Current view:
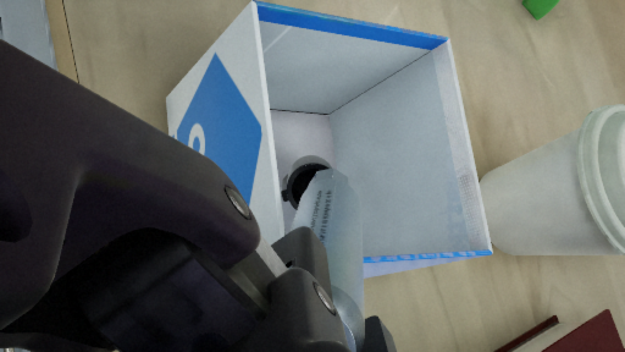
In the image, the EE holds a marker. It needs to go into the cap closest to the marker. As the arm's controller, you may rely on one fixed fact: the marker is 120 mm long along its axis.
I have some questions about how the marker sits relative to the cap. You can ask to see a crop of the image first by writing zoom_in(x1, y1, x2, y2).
zoom_in(280, 110, 410, 240)
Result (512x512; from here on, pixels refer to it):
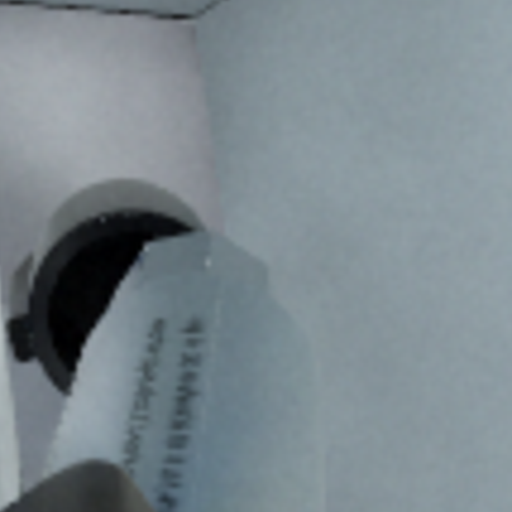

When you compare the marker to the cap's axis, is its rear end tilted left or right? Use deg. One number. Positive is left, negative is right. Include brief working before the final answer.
Leading end at x=197, y=311
50 mm back along its center line: x=167, y=479
If it were straight, that would be at x=236, y=429
The difference has a component of 68.0 px left
At about 13.18 px/mm, that's 68.0 / 13.18 = 5.2 mm
Its rear end leans asin(5.2 / 50) = 6° that way, so its leading end points right
Answer: 6

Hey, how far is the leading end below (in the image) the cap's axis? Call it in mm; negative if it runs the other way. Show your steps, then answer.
Leading end at x=197, y=311, cap at x=132, y=316
Gap along the axis ≈ 20.2 mm
Pushed straight in, it lands at x=185, y=277
Its miss has a component of 38.6 px up in the image
Scale that way ≈ 9.48 px/mm
Offset = 38.6 / 9.48 = 4.1 mm
Answer: -4.1

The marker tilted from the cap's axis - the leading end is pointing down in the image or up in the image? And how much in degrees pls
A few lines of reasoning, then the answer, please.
Leading end at x=197, y=311
50 mm back along its center line: x=167, y=479
If it were straight, that would be at x=236, y=429
The difference has a component of 51.0 px down in the image
At about 13.0 px/mm, that's 51.0 / 13.0 = 3.9 mm
Its rear end leans asin(3.9 / 50) = 4° that way, so its leading end points up in the image
Answer: Up, 4°
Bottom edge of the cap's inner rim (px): x=132, y=400
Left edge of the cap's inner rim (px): x=46, y=316
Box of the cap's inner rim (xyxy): [48, 231, 216, 398]
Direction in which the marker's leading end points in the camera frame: [0.07, -0.23, 0.97]
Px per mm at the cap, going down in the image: 9.5
